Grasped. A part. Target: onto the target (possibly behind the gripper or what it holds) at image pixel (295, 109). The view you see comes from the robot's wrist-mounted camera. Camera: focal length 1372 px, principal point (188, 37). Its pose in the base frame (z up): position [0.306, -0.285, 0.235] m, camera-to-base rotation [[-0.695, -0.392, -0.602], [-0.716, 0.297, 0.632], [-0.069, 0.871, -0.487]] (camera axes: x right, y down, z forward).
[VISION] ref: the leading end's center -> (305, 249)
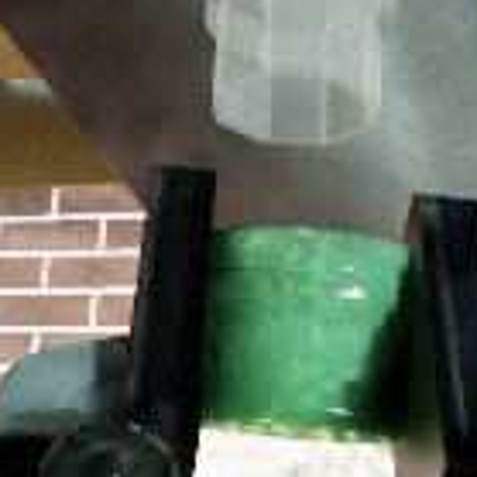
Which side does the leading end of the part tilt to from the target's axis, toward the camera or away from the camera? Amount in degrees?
Toward, 10°
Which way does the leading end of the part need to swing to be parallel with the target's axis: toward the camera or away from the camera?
Away
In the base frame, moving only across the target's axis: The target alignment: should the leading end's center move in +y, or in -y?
+y
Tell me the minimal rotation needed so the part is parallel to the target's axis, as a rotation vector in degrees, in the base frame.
[8, 7, 0]
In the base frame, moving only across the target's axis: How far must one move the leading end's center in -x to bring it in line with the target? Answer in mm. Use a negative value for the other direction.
+0.6
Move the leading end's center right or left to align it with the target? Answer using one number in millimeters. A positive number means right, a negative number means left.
-1.6
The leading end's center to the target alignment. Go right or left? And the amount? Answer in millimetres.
Left, 1.6 mm
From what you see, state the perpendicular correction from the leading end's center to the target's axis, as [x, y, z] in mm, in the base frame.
[-0.6, 2.7, 0.0]
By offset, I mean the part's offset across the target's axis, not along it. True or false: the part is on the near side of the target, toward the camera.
True
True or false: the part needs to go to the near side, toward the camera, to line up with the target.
False
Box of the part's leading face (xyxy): [192, 225, 419, 270]
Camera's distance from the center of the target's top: 16.4 cm
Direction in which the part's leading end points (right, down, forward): [0.08, -0.94, 0.32]
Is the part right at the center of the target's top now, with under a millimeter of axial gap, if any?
No
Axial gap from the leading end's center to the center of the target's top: 18.3 mm
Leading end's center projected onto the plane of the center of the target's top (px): (309, 101)
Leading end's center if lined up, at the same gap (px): (290, 255)
